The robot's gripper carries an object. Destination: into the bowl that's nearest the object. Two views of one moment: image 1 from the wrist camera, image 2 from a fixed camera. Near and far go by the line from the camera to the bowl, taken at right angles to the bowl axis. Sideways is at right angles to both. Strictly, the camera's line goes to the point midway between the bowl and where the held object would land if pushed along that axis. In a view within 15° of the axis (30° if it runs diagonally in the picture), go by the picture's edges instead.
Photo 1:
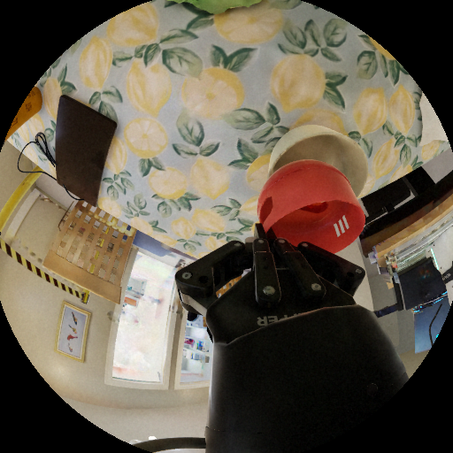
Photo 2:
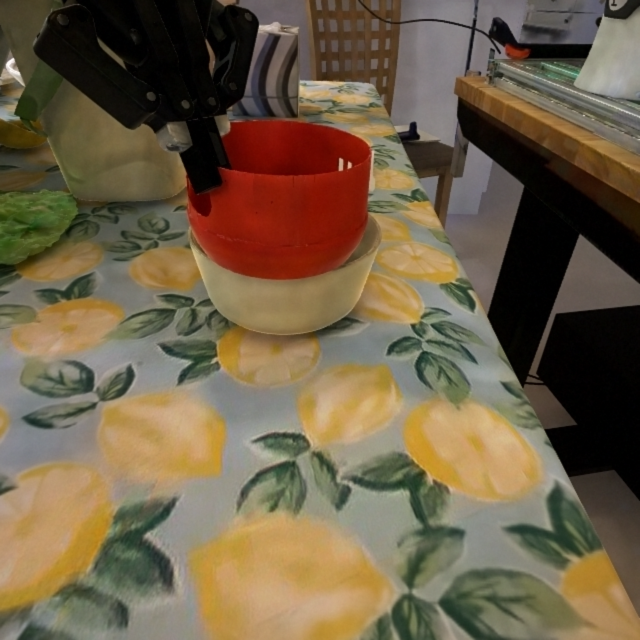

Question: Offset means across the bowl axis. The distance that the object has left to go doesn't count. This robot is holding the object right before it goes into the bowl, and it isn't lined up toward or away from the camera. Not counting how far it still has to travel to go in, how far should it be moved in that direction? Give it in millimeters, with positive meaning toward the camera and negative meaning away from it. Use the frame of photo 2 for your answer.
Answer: -29 mm
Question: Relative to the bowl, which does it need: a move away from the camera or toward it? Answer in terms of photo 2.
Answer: away
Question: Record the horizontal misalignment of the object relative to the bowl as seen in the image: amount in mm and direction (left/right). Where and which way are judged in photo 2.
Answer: 5 mm left
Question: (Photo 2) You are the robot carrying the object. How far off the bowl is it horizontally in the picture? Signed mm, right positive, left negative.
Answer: -5 mm
